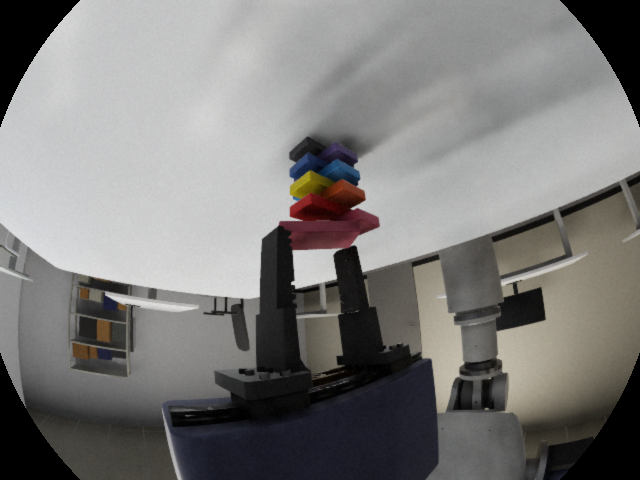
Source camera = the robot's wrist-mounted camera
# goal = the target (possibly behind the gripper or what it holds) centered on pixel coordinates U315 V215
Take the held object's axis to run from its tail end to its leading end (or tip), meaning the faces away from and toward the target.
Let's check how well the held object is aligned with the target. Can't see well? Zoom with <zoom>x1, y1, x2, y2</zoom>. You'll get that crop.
<zoom>230, 160, 380, 310</zoom>
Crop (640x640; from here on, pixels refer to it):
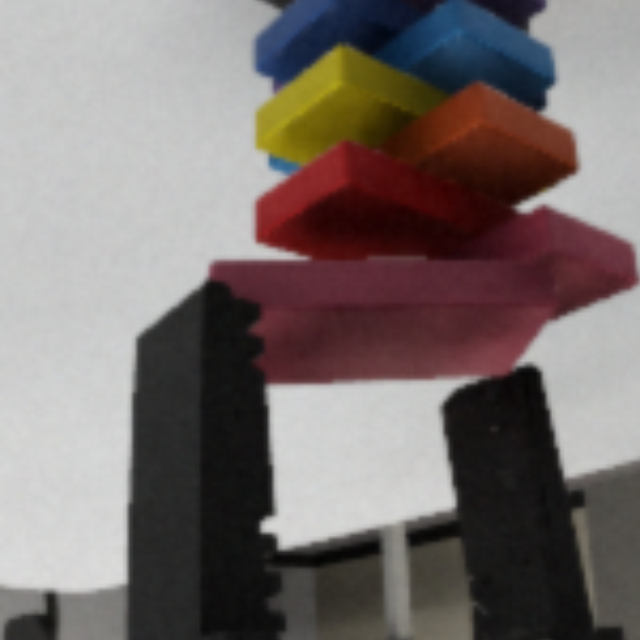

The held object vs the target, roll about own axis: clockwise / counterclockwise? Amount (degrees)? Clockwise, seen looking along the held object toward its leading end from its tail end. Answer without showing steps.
26 deg counterclockwise

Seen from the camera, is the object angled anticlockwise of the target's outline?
Yes

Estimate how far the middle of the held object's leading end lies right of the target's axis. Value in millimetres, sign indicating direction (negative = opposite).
0.1

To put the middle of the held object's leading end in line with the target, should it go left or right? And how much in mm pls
0.1 mm left

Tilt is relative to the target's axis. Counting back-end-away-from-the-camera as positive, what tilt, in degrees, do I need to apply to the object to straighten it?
8 degrees

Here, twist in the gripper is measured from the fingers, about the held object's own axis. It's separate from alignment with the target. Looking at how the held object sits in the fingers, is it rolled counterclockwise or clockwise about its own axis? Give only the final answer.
counterclockwise

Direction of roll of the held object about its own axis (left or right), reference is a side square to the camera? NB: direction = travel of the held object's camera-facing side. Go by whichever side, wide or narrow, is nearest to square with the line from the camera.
right
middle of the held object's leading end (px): (369, 300)
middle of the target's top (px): (365, 238)
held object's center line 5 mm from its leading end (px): (376, 335)
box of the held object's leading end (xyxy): [192, 257, 551, 344]
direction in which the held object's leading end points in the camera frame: [-0.18, -0.86, 0.47]
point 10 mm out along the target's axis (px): (369, 309)
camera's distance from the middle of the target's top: 13.0 cm
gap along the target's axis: 9.0 mm
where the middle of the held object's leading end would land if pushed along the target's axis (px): (366, 237)
